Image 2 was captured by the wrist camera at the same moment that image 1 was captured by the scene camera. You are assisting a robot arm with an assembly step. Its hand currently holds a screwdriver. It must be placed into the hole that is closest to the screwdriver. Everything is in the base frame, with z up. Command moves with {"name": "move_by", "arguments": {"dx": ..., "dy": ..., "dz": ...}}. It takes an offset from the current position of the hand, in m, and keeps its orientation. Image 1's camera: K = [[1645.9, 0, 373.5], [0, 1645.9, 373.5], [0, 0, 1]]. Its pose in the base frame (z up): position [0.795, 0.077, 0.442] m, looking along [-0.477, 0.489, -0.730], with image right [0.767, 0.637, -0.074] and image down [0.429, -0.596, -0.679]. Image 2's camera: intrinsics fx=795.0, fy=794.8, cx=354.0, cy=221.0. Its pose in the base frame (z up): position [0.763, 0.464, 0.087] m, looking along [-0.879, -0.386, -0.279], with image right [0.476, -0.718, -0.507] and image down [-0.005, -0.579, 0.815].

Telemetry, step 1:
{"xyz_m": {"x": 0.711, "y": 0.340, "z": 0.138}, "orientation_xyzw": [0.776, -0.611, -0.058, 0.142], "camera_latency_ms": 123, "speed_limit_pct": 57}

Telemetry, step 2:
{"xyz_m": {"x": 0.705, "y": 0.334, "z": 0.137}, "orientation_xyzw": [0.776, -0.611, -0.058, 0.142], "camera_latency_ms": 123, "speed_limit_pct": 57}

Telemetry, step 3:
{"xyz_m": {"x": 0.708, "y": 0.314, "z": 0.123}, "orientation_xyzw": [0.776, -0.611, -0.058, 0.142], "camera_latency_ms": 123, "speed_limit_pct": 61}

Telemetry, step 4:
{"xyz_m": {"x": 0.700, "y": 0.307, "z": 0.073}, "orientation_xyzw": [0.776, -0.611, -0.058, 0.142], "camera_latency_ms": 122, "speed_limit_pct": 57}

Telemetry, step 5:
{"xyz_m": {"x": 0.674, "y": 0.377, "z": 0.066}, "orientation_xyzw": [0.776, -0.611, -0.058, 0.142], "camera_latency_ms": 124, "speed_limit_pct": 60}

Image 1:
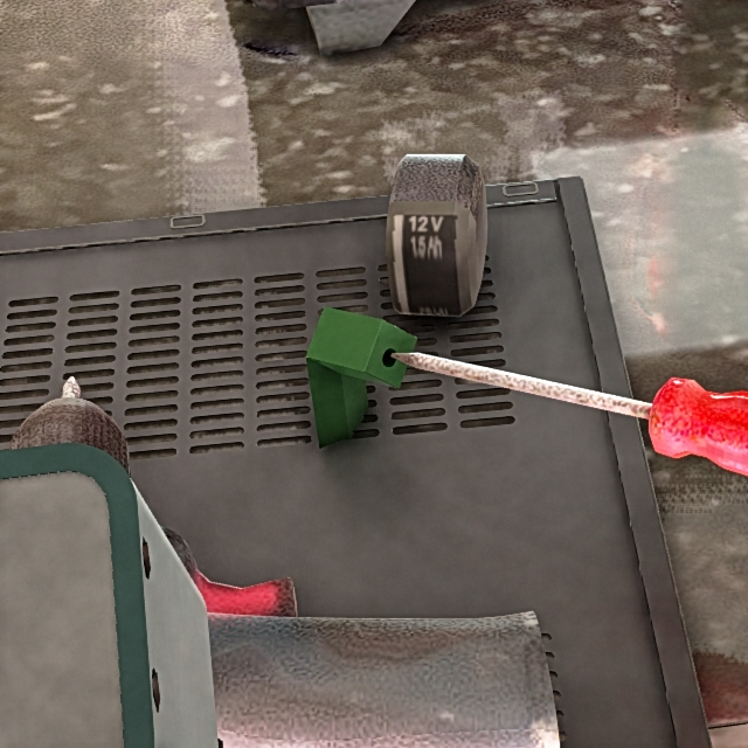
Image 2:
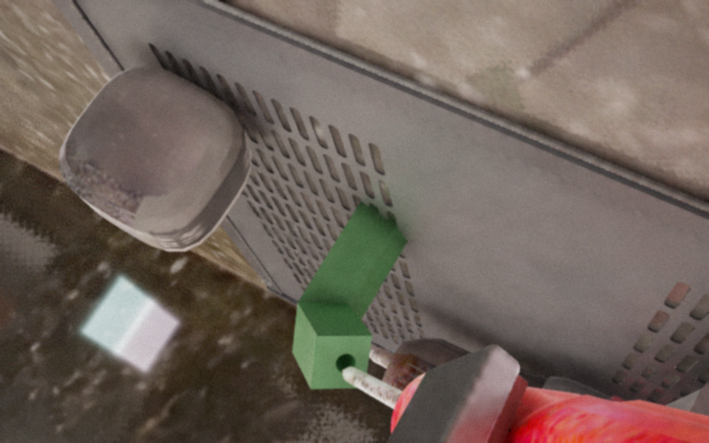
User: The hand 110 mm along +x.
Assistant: {"name": "move_by", "arguments": {"dx": 0.110, "dy": 0.000, "dz": 0.000}}
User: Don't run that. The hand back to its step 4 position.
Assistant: {"name": "move_by", "arguments": {"dx": 0.026, "dy": -0.070, "dz": 0.007}}
